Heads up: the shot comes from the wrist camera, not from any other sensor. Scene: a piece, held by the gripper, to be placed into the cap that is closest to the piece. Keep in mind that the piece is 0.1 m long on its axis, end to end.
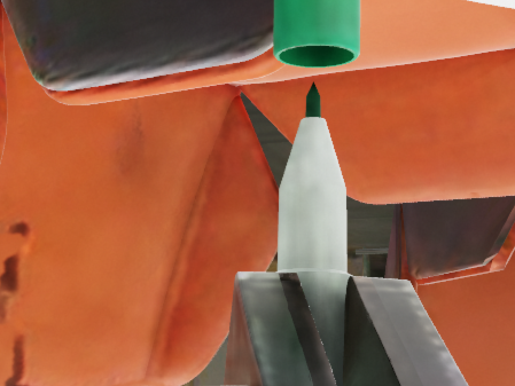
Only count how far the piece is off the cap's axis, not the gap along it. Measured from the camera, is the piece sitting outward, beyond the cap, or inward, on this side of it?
Outward
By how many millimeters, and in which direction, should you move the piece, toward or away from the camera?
2 mm toward the camera
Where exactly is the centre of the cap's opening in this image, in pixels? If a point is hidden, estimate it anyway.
[316, 56]
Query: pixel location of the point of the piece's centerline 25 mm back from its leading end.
[311, 276]
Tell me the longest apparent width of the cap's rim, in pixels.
75 px
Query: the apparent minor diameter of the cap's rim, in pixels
22 px
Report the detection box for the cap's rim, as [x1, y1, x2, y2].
[279, 45, 354, 66]
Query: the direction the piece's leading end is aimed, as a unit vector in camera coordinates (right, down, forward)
[0.04, -0.98, 0.18]
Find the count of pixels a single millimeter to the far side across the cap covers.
2.3
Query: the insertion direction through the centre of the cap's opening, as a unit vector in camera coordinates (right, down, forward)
[0.04, -0.98, 0.19]
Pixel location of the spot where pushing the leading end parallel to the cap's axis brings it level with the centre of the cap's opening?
[313, 60]
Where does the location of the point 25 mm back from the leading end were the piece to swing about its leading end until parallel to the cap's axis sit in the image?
[311, 276]
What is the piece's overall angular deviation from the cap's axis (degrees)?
1°
